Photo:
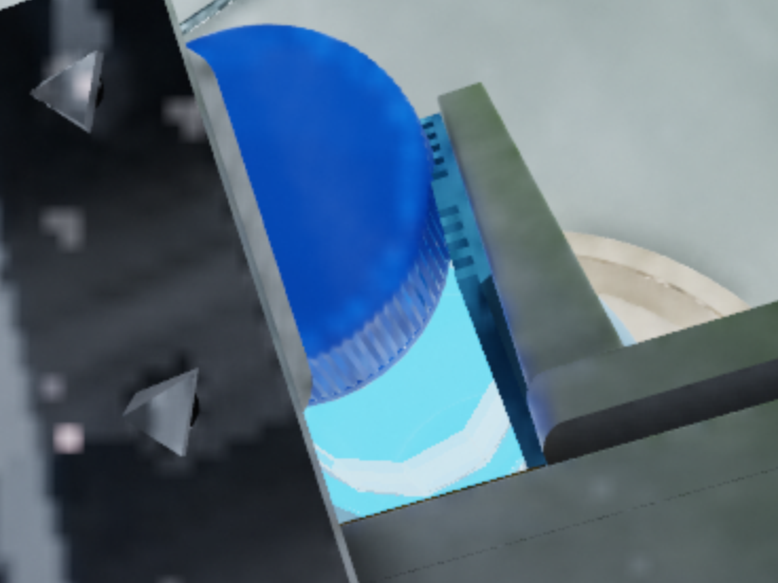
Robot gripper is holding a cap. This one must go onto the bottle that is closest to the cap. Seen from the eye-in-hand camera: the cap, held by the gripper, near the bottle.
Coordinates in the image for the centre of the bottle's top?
[372, 332]
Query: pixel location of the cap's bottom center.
[286, 241]
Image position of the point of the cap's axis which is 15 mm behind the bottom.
[256, 198]
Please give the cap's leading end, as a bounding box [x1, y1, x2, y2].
[130, 90, 452, 410]
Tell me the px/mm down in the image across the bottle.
7.6
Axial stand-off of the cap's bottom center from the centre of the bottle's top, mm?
20.9 mm
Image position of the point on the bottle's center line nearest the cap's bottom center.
[339, 285]
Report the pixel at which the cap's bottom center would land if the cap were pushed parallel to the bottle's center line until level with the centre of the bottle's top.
[323, 290]
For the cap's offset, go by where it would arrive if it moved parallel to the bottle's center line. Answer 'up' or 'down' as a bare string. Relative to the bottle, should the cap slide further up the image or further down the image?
down
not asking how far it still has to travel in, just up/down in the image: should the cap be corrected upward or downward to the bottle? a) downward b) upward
a
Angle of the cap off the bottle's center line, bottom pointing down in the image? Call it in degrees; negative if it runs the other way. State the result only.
0.3
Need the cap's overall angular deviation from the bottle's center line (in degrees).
0.8°
